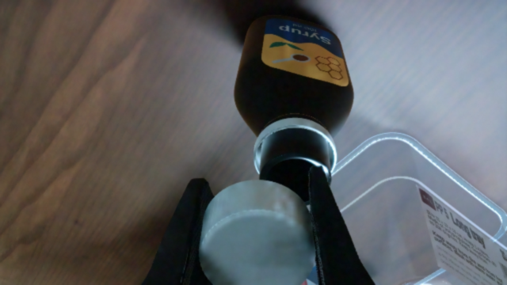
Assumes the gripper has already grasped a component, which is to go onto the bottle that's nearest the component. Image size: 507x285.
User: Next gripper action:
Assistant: Tilt the component's tail end 3° to the left and 10° further from the camera, pivoting on its leading end. Shift the component 11.3 mm to the right and 7.8 mm further from the camera. Then push it straight on.
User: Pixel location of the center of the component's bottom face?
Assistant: (257, 226)
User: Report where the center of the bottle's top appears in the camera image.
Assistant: (295, 181)
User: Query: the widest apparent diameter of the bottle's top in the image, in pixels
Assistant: 73 px
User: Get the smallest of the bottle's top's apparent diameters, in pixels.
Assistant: 55 px
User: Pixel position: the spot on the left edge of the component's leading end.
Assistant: (202, 226)
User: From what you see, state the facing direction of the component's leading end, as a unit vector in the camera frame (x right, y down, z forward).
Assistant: [0.01, -0.43, 0.90]
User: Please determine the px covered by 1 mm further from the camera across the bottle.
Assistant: 2.2
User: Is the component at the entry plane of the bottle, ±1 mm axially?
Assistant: No
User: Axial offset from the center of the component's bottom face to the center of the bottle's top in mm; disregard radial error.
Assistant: 29.1 mm
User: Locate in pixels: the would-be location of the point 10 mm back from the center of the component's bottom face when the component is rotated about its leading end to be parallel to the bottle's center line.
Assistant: (255, 254)
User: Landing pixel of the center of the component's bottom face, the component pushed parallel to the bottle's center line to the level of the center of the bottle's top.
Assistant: (261, 162)
